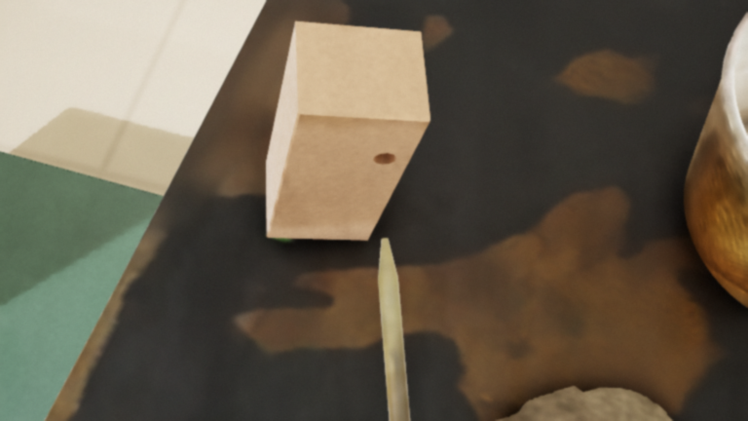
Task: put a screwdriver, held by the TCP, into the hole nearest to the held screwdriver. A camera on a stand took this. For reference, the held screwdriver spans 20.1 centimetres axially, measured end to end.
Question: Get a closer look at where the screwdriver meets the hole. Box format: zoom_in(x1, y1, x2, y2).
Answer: zoom_in(250, 90, 490, 330)
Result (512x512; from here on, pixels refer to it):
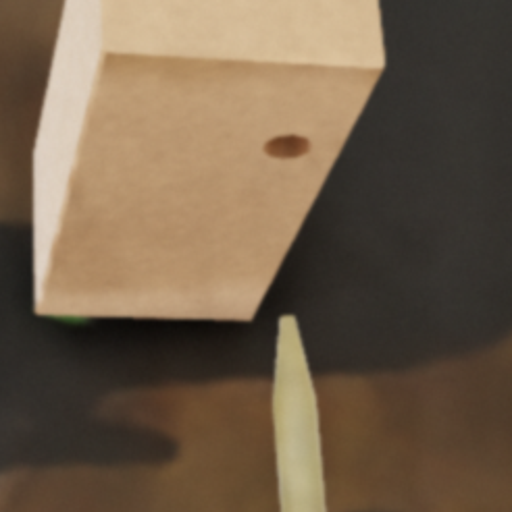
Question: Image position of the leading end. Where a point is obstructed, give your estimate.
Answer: (287, 317)
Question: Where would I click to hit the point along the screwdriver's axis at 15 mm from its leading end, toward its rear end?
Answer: (296, 423)
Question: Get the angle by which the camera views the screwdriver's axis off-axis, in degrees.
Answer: 80
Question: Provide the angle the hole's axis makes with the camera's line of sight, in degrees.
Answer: 62
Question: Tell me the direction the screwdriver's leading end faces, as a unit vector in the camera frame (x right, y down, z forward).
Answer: [-0.09, -0.97, 0.21]
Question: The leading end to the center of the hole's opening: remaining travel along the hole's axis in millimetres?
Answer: 30.2 mm
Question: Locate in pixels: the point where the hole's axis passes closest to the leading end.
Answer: (302, 332)
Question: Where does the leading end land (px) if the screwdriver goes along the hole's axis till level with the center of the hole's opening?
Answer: (272, 129)
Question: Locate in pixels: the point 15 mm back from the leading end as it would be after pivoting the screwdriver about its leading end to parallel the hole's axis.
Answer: (294, 417)
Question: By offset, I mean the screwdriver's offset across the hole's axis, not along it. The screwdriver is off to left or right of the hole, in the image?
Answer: Left
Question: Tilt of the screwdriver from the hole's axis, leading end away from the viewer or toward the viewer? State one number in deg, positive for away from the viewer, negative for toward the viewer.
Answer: -13
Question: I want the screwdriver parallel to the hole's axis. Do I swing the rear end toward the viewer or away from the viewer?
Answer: toward
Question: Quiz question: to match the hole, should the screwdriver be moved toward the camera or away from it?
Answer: Away from it
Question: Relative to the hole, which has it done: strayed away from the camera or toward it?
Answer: toward
